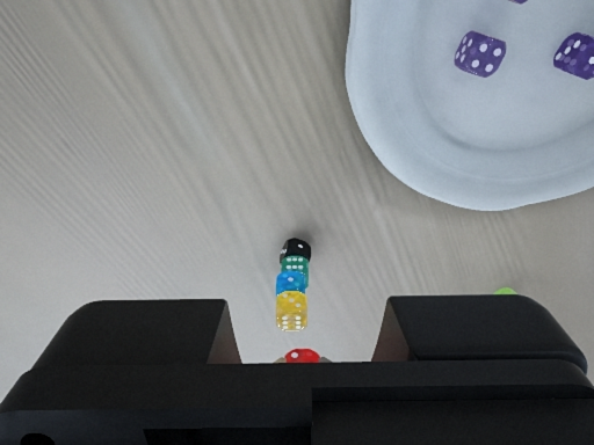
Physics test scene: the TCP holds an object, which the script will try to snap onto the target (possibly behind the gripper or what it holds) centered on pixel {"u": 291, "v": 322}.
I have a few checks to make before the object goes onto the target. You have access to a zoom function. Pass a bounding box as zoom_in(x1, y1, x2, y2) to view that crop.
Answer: zoom_in(220, 280, 340, 400)
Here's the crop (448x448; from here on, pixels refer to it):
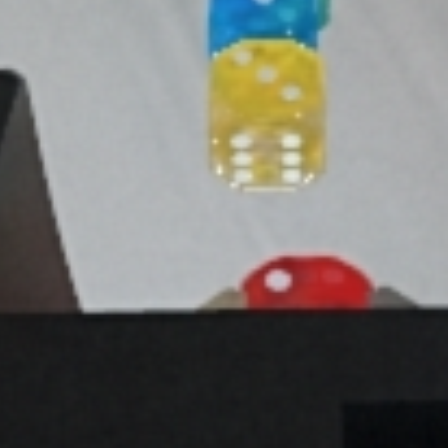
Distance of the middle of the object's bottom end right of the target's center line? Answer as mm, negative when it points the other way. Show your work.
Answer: Leading end at (305, 295), target at (267, 159)
Gap along the axis ≈ 19.2 mm
Pushed straight on, it lands at (304, 157)
Its miss has a component of 37.2 px right
Scale that way ≈ 8.39 px/mm
Offset = 37.2 / 8.39 = 4.4 mm
So: +4.4
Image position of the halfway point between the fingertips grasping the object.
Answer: (299, 323)
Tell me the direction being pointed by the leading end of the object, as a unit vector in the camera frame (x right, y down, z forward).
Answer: [-0.01, -0.50, 0.86]
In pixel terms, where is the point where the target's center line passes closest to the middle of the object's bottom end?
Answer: (265, 296)
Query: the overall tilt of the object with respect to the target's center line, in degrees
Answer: 4 degrees
